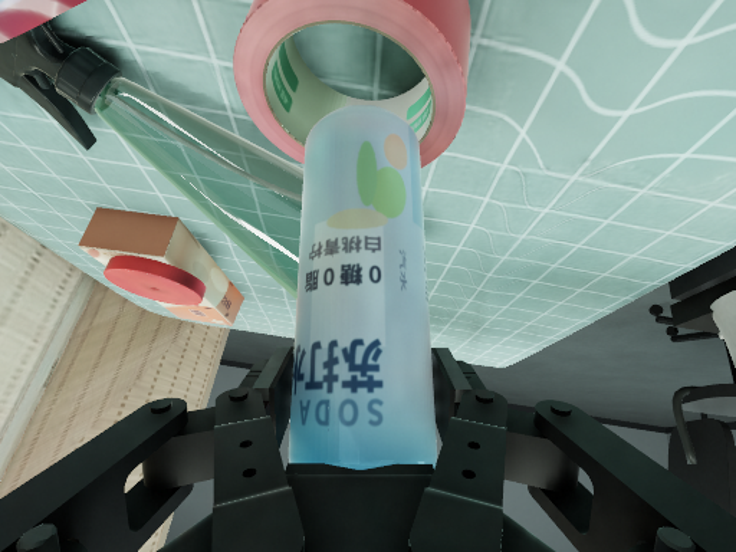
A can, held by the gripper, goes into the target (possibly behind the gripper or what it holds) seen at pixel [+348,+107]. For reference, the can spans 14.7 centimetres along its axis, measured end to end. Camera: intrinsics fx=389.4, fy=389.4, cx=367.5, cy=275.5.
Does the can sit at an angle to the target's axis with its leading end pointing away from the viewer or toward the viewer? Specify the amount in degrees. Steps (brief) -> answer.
If it were straight, the can would be seen about 47° from end-on
It's seen about 52° from end-on
Its rear end leans 52 - 47 = 5° away from the viewer, so its leading end points toward the viewer
=> Toward, 5°
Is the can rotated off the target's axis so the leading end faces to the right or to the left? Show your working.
Leading end at (362, 137)
50 mm back along its center line: (362, 236)
If it were straight, that would be at (343, 229)
The difference has a component of 20.3 px to the right
At about 2.41 px/mm, that's 20.3 / 2.41 = 8.4 mm
Its rear end leans asin(8.4 / 50) = 10° that way, so its leading end points to the left
=> Left
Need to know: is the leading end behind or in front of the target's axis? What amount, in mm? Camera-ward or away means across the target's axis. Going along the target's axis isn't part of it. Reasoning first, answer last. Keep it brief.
Leading end at (362, 137), target at (348, 107)
Gap along the axis ≈ 6.1 mm
Pushed straight in, it lands at (364, 127)
Its miss has a component of 15.6 px away from the viewer
Scale that way ≈ 1.68 px/mm
Offset = 15.6 / 1.68 = 9.3 mm
=> Behind, 9.3 mm
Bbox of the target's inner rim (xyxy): [265, 23, 432, 163]
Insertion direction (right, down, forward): [0.15, -0.90, 0.41]
